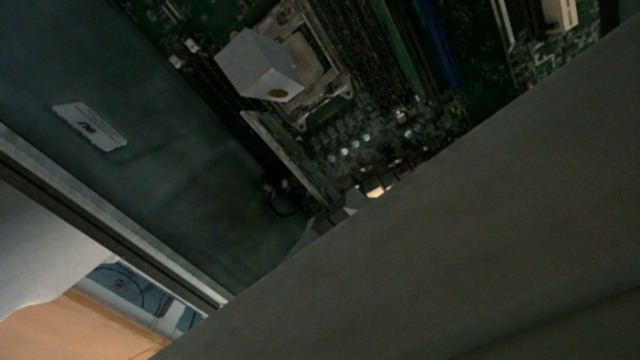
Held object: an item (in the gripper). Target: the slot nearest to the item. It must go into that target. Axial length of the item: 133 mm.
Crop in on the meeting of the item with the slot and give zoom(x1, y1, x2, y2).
zoom(60, 0, 340, 280)
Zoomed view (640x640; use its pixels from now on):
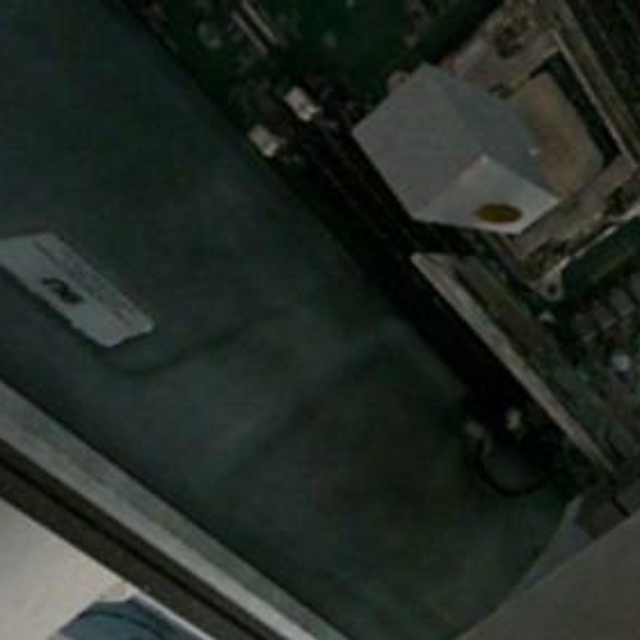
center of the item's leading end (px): (447, 257)
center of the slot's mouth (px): (502, 214)
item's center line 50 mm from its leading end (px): (597, 427)
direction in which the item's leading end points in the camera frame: [-0.66, -0.75, -0.12]
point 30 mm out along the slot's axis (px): (565, 308)
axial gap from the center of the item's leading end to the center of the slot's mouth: 6.8 mm
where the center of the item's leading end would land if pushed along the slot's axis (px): (428, 230)
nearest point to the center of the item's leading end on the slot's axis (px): (516, 236)
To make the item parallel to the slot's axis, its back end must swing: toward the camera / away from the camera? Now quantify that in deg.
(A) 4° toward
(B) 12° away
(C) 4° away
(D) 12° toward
C
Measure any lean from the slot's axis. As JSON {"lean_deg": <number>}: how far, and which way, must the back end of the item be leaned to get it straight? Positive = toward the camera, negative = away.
{"lean_deg": -4}
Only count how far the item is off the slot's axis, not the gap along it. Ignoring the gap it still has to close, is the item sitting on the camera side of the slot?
Yes
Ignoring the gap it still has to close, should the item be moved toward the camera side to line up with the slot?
No
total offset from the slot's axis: 31.7 mm
